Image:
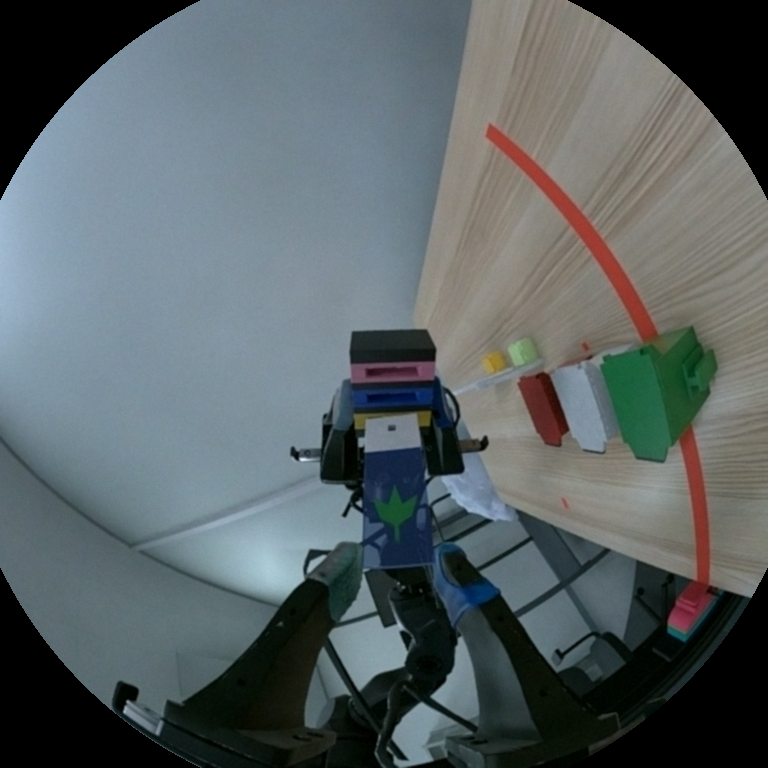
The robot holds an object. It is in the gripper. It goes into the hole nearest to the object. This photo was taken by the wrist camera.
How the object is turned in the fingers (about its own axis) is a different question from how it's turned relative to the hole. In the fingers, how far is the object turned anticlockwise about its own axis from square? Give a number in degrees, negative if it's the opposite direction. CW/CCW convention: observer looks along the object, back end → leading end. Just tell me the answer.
6

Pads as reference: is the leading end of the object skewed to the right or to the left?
left

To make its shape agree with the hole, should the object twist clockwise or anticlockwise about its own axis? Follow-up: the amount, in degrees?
clockwise, 8 deg

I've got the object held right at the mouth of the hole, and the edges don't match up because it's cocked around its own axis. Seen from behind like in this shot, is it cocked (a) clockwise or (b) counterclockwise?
b

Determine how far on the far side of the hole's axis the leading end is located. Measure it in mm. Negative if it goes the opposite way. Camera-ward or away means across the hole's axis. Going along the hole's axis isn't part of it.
2.6

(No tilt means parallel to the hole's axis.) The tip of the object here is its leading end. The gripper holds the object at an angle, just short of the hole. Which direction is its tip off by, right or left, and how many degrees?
Right, 2 degrees

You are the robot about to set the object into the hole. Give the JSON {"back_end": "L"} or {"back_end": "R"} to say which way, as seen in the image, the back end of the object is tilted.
{"back_end": "L"}

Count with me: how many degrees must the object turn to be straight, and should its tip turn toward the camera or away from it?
5 degrees, away from the camera.

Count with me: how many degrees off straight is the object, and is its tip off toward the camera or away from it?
5 degrees, toward the camera.

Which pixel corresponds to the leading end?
(391, 418)

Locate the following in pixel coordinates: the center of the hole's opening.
(393, 397)

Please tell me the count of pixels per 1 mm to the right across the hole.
1.8

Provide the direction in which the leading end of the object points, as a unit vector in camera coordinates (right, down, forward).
[-0.02, -0.61, 0.79]

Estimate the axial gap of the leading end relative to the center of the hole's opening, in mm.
14.5 mm

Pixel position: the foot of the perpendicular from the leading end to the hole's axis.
(395, 413)

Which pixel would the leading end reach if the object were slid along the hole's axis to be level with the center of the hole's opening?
(389, 401)
